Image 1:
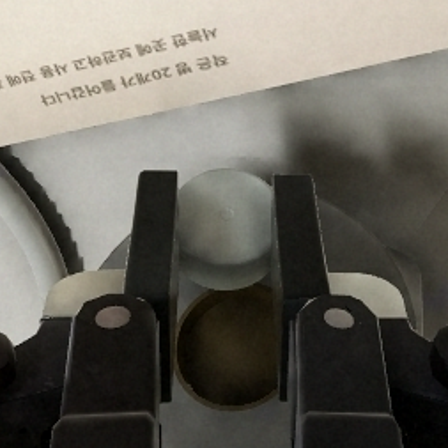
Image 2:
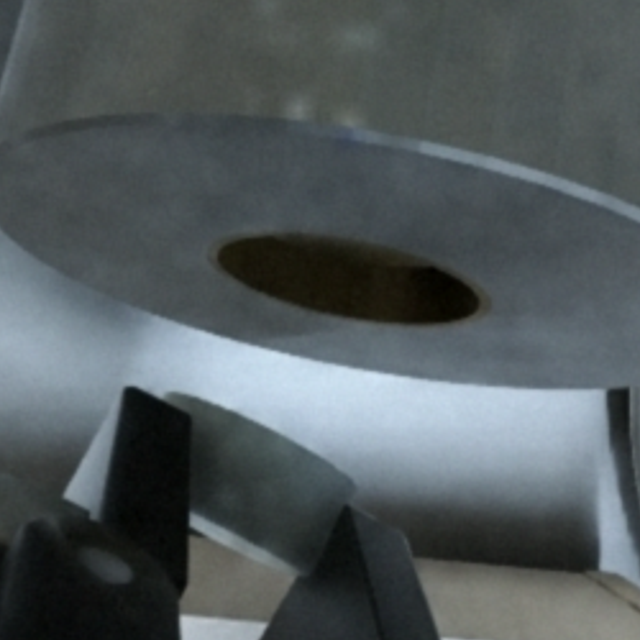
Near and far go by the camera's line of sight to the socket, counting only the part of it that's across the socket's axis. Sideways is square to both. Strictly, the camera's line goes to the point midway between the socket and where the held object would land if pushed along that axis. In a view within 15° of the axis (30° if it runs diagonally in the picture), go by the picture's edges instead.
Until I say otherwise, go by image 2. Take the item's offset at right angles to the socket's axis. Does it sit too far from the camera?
Yes.
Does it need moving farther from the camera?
No.
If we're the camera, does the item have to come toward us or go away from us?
toward us
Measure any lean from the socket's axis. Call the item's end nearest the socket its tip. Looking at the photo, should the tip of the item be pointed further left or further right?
It should be pointed further left.
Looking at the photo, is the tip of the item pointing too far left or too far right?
It's pointing too far right.
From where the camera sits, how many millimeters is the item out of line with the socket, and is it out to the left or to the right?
5.3 mm, to the left
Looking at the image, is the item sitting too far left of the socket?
Yes
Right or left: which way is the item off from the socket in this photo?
It's off to the left.
